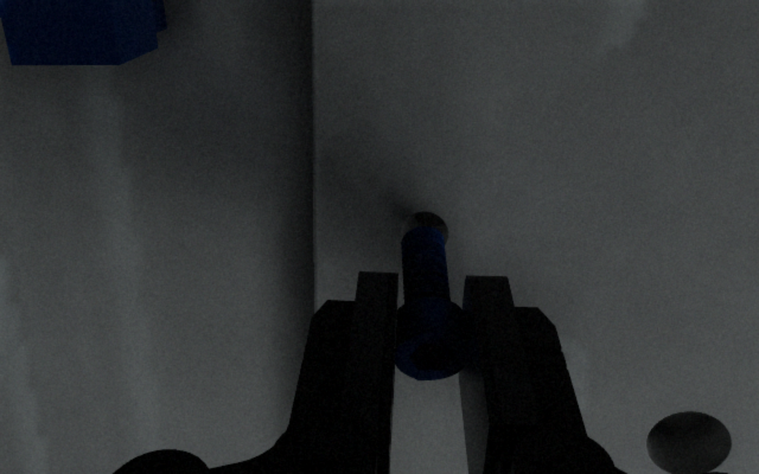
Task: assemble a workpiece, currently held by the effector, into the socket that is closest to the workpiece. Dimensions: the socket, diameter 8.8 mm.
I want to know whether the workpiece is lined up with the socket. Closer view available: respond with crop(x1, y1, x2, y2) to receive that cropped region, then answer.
crop(310, 160, 500, 350)
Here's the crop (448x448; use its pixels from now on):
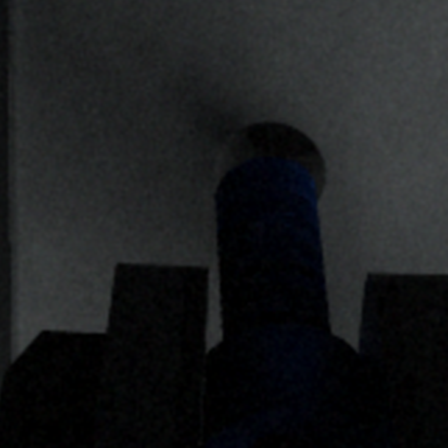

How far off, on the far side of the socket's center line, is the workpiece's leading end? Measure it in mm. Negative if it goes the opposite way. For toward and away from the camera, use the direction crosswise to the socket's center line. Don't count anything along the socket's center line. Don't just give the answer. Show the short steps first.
Leading end at (265, 191), socket at (270, 173)
Gap along the axis ≈ 4.7 mm
Pushed straight in, it lands at (271, 168)
Its miss has a component of 4.5 px to the near side
Scale that way ≈ 10.84 px/mm
Offset = 4.5 / 10.84 = 0.4 mm
=> -0.4

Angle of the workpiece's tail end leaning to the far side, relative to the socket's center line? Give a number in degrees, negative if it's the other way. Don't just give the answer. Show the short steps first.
Leading end at (265, 191)
20 mm back along its center line: (280, 378)
If it were straight, that would be at (235, 307)
The difference has a component of 65.9 px to the far side
At about 12.0 px/mm, that's 65.9 / 12.0 = 5.5 mm
Its tail end leans asin(5.5 / 20) = 16° that way, so its leading end points to the near side
=> +16
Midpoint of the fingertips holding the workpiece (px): (284, 431)
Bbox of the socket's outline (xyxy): [217, 123, 324, 221]
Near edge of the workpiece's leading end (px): (278, 154)
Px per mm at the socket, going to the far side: 10.8
